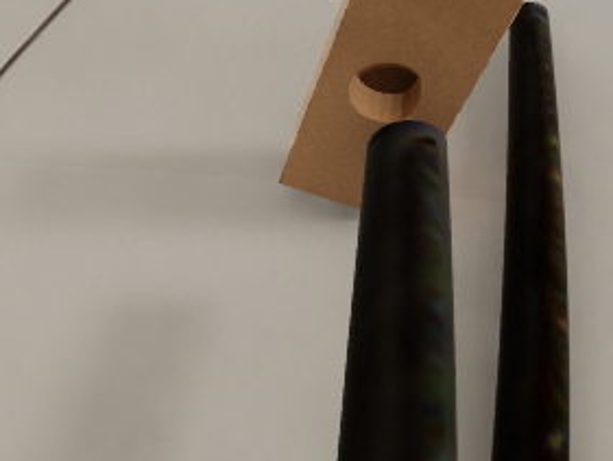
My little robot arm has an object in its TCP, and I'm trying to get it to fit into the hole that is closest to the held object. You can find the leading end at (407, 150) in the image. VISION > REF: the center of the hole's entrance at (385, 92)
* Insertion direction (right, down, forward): [0.07, -0.73, 0.68]

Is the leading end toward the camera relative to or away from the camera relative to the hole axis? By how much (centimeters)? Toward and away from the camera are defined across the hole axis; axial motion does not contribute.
Toward, 0.34 cm

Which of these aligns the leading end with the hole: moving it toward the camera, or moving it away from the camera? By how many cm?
Away, 0.34 cm
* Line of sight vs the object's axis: 37°

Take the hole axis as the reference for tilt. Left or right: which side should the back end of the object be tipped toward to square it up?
Left

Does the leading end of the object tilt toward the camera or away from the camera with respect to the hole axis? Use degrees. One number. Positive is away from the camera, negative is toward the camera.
+1
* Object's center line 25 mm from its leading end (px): (405, 228)
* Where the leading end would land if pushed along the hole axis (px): (412, 83)
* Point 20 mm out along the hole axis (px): (379, 138)
